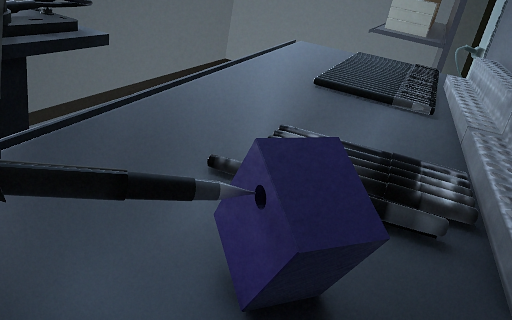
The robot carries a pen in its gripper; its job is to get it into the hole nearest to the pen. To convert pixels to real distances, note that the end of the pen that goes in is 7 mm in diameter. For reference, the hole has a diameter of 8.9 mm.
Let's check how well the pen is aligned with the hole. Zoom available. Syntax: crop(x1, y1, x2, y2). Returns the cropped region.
crop(160, 130, 270, 240)
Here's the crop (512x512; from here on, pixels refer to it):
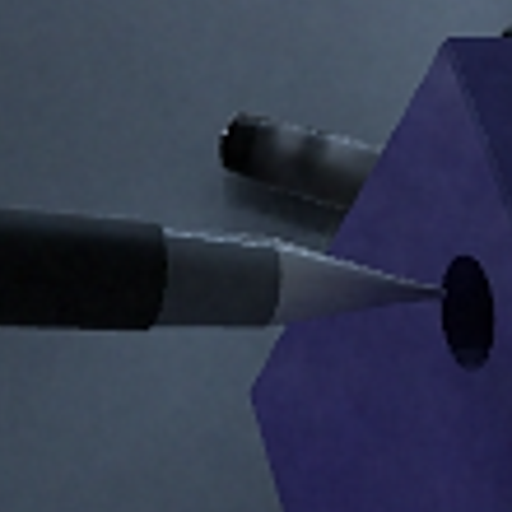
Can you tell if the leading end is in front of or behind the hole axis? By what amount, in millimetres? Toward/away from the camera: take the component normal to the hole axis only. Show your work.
Leading end at (444, 293), hole at (467, 312)
Gap along the axis ≈ 0.3 mm
Pushed straight in, it lands at (448, 293)
Its miss has a component of 17.0 px away from the viewer
Scale that way ≈ 5.94 px/mm
Offset = 17.0 / 5.94 = 2.9 mm
So: behind, 2.9 mm
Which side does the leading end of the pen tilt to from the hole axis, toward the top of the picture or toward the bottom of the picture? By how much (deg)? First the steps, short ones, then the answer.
Leading end at (444, 293)
30 mm back along its center line: (67, 270)
If it were straight, that would be at (68, 323)
The difference has a component of 53.2 px toward the top of the picture
At about 14.12 px/mm, that's 53.2 / 14.12 = 3.8 mm
Its back end leans asin(3.8 / 30) = 7° that way, so its leading end points toward the bottom of the picture
So: down, 7 degrees
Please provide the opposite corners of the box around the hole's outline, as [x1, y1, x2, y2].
[440, 254, 495, 371]
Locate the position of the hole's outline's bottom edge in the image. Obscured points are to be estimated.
(472, 372)
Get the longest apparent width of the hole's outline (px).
117 px
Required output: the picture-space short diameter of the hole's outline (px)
54 px
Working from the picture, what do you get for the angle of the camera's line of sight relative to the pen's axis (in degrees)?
64 degrees
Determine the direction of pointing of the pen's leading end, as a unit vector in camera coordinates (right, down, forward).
[0.89, 0.09, 0.44]
